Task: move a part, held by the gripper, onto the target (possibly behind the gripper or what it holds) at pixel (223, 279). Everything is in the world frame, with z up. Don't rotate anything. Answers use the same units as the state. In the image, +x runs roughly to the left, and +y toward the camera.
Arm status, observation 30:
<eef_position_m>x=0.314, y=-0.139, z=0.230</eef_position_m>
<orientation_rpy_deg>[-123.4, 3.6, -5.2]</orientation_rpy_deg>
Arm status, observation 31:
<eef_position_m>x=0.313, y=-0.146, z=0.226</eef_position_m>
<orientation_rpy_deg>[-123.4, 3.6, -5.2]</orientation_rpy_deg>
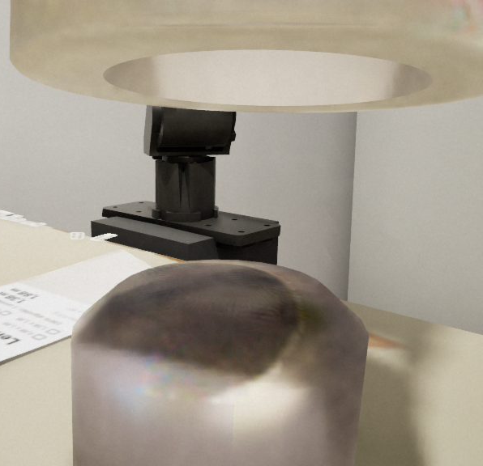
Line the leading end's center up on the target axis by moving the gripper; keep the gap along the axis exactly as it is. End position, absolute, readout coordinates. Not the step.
x=0.321, y=-0.140, z=0.226

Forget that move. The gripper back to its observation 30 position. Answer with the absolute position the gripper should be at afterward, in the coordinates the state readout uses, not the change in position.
x=0.314, y=-0.139, z=0.230
